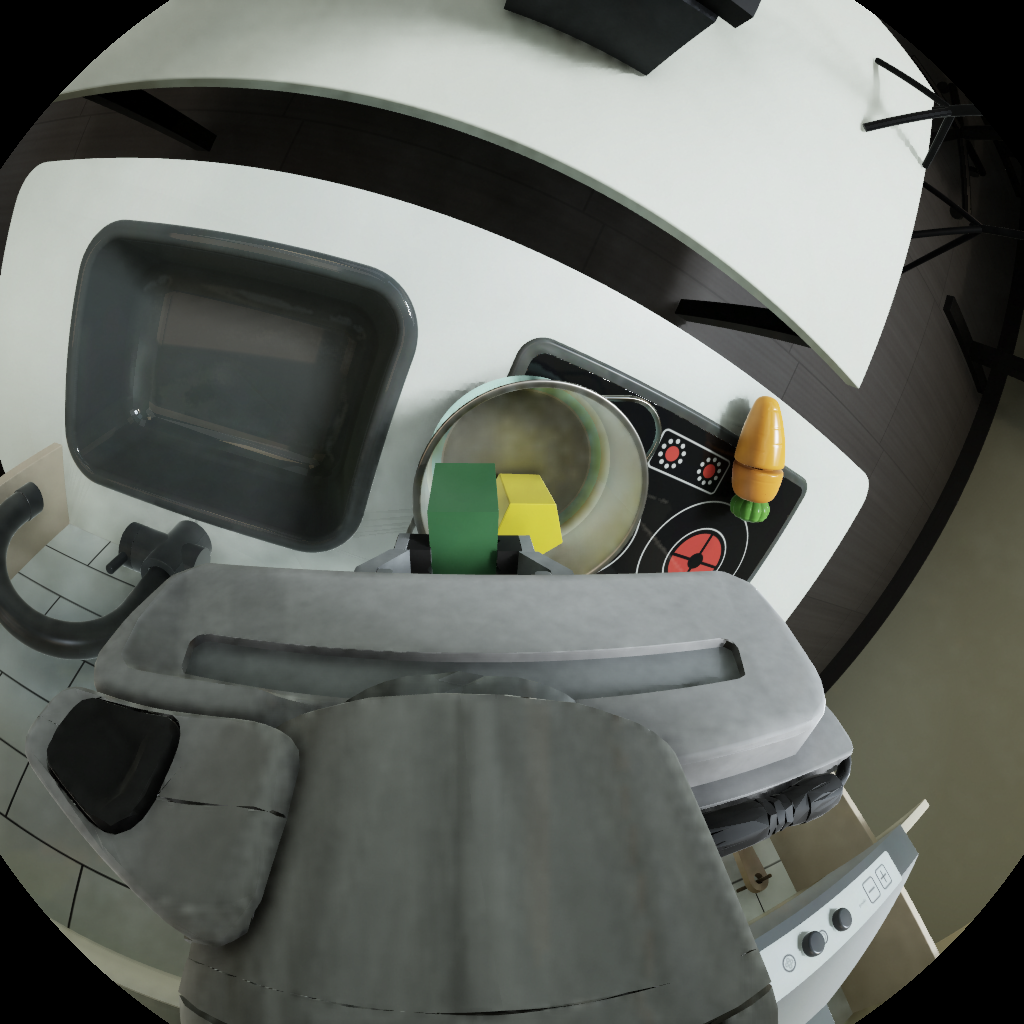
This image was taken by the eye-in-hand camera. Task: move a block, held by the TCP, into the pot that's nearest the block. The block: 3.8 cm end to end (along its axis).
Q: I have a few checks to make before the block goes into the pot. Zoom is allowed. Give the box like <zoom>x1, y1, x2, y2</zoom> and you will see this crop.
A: <zoom>140, 250, 750, 860</zoom>
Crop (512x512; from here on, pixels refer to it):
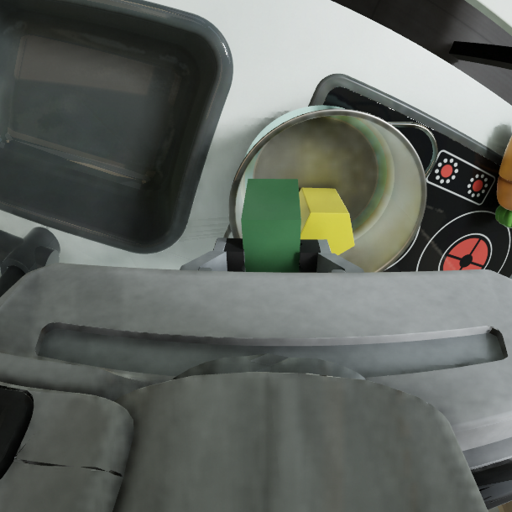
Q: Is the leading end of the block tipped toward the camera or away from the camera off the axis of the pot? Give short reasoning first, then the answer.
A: Leading end at x=272, y=208
30 mm back along its center line: x=271, y=242
If it were straight, that would be at x=277, y=236
The difference has a component of 4.4 px away from the camera
At about 1.8 px/mm, that's 4.4 / 1.8 = 2.4 mm
Its rear end leans asin(2.4 / 30) = 5° that way, so its leading end points toward the camera
Final answer: toward
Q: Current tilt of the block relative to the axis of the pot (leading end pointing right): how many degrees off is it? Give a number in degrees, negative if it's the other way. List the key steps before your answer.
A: Leading end at x=272, y=208
30 mm back along its center line: x=271, y=242
If it were straight, that would be at x=277, y=236
The difference has a component of 7.6 px left
At about 2.08 px/mm, that's 7.6 / 2.08 = 3.7 mm
Its rear end leans asin(3.7 / 30) = 7° that way, so its leading end points right
Final answer: 7
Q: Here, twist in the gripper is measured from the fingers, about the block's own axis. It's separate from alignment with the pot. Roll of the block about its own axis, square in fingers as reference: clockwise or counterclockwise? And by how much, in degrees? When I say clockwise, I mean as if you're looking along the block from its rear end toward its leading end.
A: 1 degree counterclockwise
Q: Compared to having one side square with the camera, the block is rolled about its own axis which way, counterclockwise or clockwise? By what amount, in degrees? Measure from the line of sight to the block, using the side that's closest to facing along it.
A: 2 degrees counterclockwise
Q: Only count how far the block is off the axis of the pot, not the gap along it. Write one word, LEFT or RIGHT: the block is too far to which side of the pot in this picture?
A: LEFT
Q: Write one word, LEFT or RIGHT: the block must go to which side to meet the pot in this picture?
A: RIGHT
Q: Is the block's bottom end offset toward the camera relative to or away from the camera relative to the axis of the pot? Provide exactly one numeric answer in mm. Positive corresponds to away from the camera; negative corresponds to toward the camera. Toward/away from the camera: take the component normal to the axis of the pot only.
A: -16.7
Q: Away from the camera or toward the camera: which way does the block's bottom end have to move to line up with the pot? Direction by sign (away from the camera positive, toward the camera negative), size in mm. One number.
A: 16.7
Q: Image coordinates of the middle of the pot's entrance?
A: x=333, y=212
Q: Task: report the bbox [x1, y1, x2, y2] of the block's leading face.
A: [247, 178, 297, 235]
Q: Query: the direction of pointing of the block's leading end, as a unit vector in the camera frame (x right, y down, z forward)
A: [-0.07, -0.57, 0.82]
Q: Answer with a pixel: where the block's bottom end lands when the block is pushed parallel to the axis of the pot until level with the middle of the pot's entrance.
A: x=272, y=204
